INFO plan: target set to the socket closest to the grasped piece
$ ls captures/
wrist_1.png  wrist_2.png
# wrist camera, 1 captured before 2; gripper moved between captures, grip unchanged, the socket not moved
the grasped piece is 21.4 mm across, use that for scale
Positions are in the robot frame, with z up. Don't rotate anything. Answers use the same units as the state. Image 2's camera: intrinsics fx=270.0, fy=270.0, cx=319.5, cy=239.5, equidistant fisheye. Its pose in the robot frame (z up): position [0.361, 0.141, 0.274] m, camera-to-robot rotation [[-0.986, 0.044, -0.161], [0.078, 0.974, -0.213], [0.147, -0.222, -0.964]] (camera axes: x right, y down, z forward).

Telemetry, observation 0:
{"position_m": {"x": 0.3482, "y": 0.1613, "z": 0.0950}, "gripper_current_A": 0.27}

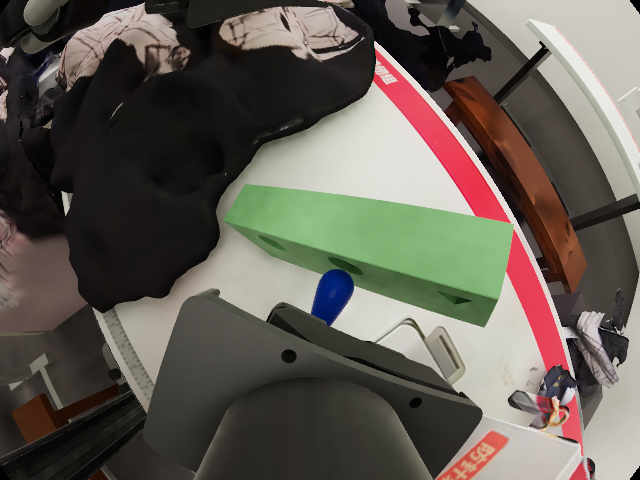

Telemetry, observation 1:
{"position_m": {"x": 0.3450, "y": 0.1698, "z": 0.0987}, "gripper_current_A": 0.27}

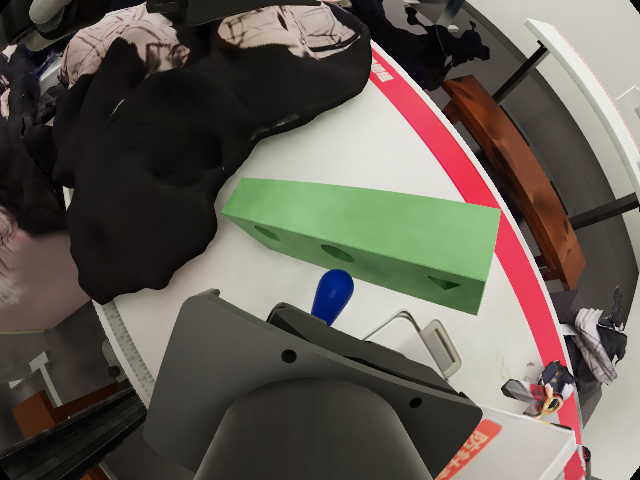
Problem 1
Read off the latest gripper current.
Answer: 0.27 A

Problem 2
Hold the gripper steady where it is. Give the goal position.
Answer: {"x": 0.3450, "y": 0.1698, "z": 0.0987}

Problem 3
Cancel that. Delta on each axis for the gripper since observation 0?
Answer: {"x": -0.0032, "y": 0.0085, "z": 0.0037}
